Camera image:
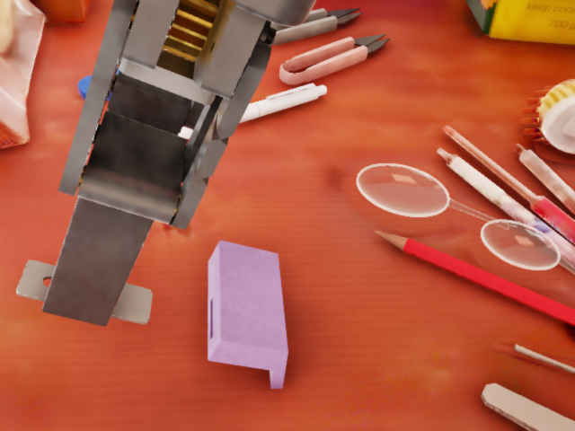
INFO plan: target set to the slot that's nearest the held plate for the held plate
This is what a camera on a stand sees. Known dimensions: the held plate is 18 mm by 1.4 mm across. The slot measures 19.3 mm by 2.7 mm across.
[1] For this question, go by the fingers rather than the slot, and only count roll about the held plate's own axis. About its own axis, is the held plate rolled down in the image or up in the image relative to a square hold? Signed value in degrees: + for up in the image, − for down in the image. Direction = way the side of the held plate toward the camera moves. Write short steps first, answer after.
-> Across its leading end, its midline runs from (148, 324) to (152, 291)
Square in the fingers, that would run from (148, 324) to (153, 290)
So it's rolled about 2° up in the image
So: 2

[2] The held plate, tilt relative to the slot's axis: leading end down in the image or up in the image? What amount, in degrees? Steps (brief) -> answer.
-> Leading end at (150, 307)
30 mm back along its center line: (72, 288)
If it were straight, that would be at (71, 292)
The difference has a component of 4.5 px up in the image
At about 2.74 px/mm, that's 4.5 / 2.74 = 1.6 mm
Its tail end leans asin(1.6 / 30) = 3° that way, so its leading end points down in the image
So: Down, 3°

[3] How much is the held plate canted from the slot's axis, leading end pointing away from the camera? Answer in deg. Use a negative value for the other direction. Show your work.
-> If it were straight, the held plate would be seen about 80° from end-on
It's seen about 81° from end-on
Its tail end leans 81 - 80 = 1° farther from the camera, so its leading end points closer to the camera
So: -1
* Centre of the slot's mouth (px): (211, 318)
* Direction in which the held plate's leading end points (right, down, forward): [0.91, 0.28, 0.32]
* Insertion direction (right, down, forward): [0.91, 0.23, 0.35]
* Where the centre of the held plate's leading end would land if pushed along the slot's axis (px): (213, 318)
